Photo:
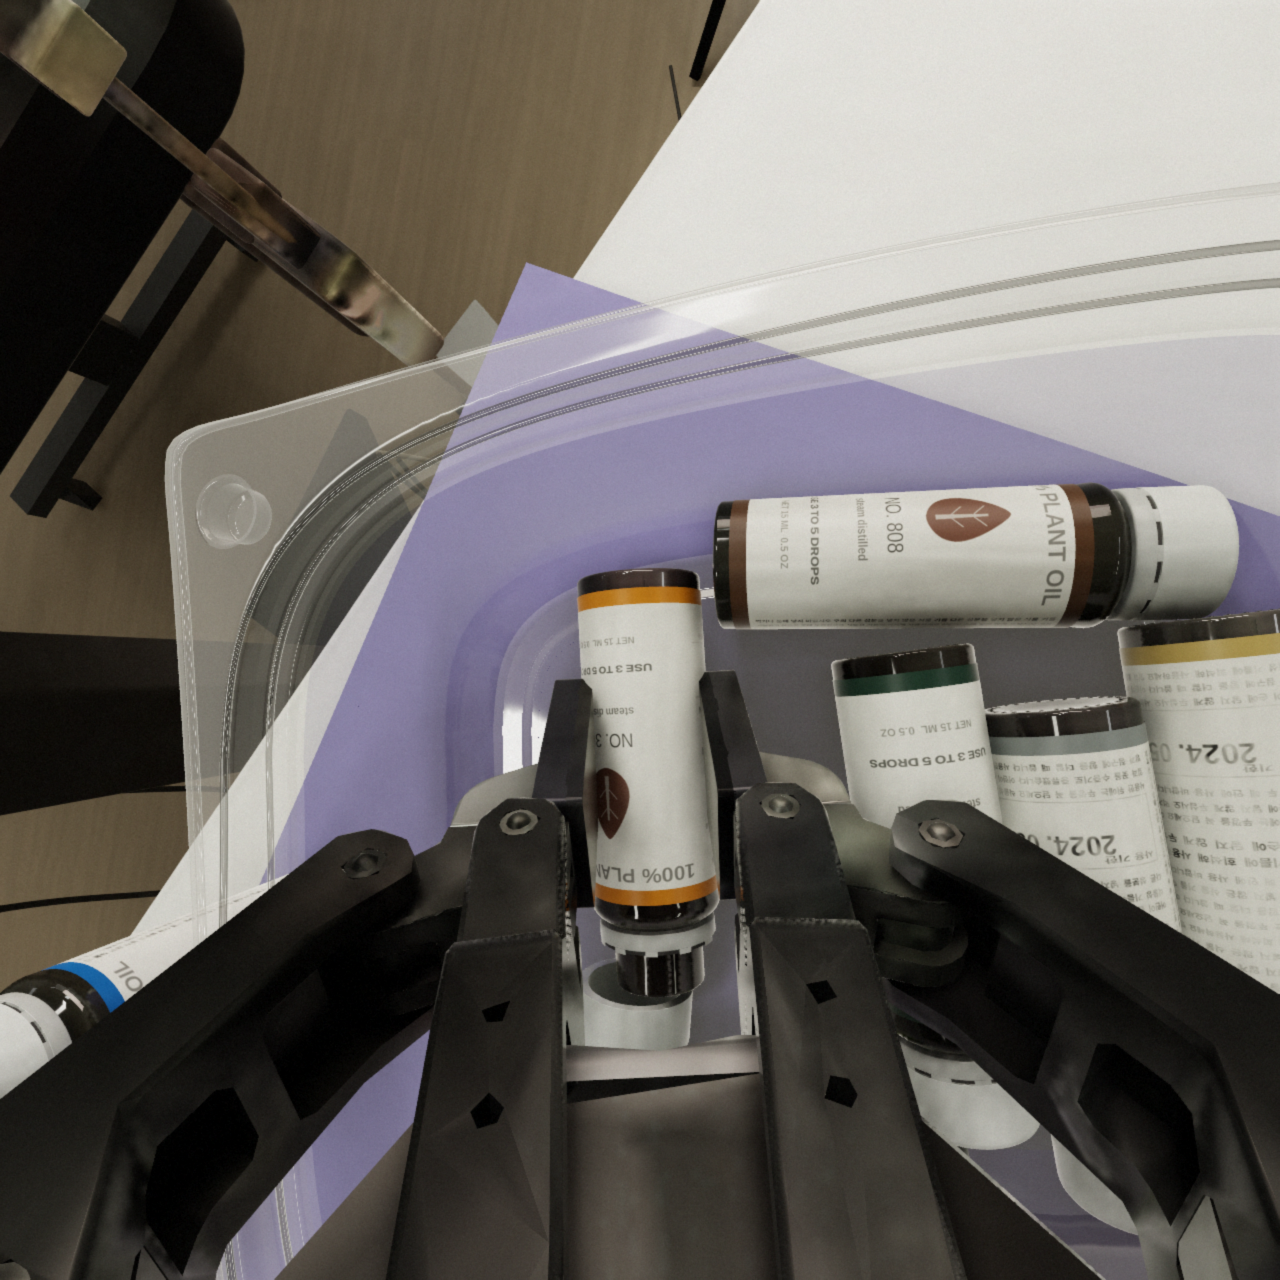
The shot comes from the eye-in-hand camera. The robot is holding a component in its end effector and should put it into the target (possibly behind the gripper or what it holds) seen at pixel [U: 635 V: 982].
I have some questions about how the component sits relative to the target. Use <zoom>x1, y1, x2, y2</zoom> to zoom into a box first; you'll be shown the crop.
<zoom>470, 670, 880, 1080</zoom>
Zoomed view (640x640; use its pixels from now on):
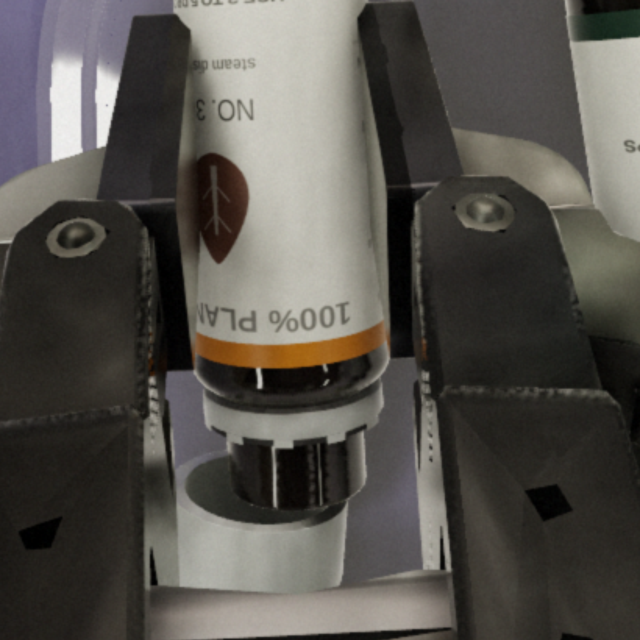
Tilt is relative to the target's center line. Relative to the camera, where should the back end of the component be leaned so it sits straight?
Toward the camera
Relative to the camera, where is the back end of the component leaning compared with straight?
Away from the camera
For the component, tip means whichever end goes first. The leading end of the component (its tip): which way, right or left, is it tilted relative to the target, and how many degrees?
Right, 6.9°
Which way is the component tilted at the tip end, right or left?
Right
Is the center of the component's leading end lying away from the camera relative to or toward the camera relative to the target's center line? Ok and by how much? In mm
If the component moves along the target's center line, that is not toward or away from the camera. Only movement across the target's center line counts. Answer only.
Toward, 0.5 mm
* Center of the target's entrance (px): (258, 487)
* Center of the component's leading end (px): (297, 481)
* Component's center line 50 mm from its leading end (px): (274, 63)
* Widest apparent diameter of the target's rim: 148 px
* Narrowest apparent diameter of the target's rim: 69 px
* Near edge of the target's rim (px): (254, 523)
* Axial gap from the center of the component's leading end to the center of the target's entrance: 1.3 mm
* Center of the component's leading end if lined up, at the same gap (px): (259, 476)
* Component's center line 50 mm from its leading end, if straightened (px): (323, 64)
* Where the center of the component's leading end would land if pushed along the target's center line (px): (297, 492)
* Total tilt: 7.1 degrees
